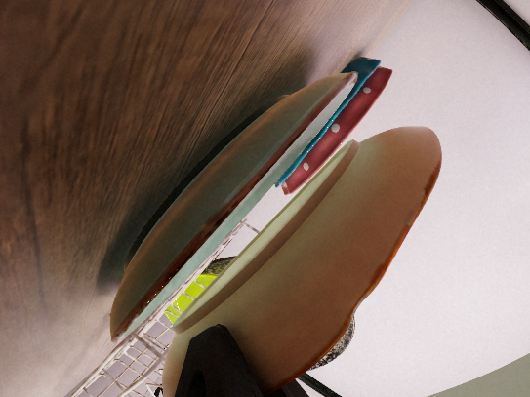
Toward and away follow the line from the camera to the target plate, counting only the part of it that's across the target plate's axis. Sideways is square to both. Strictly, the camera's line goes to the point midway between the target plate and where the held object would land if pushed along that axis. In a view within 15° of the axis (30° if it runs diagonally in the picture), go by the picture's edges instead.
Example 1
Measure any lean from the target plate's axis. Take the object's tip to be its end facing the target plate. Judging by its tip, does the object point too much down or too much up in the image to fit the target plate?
up
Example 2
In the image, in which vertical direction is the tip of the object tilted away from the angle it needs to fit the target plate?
Up
